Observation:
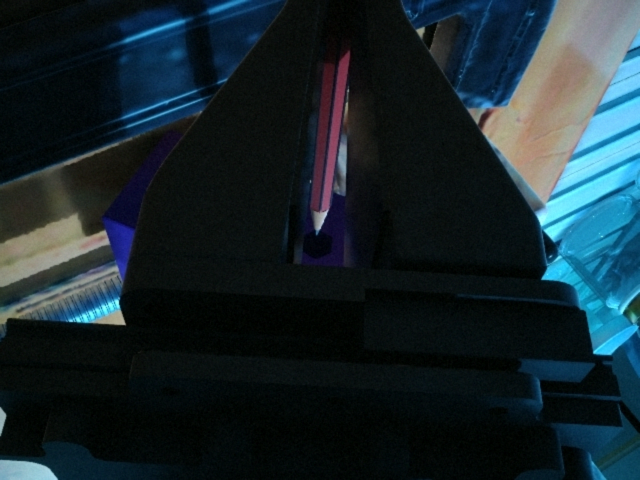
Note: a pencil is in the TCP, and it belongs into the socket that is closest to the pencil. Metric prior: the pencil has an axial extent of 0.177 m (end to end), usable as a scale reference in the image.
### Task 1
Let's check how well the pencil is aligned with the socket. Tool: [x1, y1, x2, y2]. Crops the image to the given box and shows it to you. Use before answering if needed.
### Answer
[250, 180, 360, 290]
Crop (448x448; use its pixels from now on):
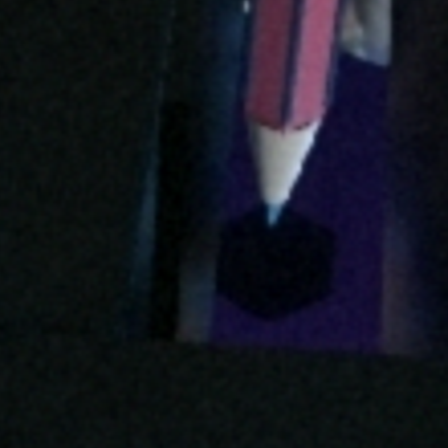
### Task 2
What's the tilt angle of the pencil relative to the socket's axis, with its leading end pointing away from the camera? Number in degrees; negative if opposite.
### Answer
7
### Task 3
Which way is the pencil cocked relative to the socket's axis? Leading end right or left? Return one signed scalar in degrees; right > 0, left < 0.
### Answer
-1
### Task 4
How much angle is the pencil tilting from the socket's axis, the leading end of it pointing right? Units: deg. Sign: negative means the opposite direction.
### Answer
-1
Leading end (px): [270, 222]
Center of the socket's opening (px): [272, 261]
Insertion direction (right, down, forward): [-0.05, 0.56, 0.83]
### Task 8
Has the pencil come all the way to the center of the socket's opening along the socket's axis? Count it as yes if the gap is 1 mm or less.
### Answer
No
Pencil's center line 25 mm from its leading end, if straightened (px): [287, 25]
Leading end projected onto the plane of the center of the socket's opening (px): [266, 269]
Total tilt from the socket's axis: 7 degrees
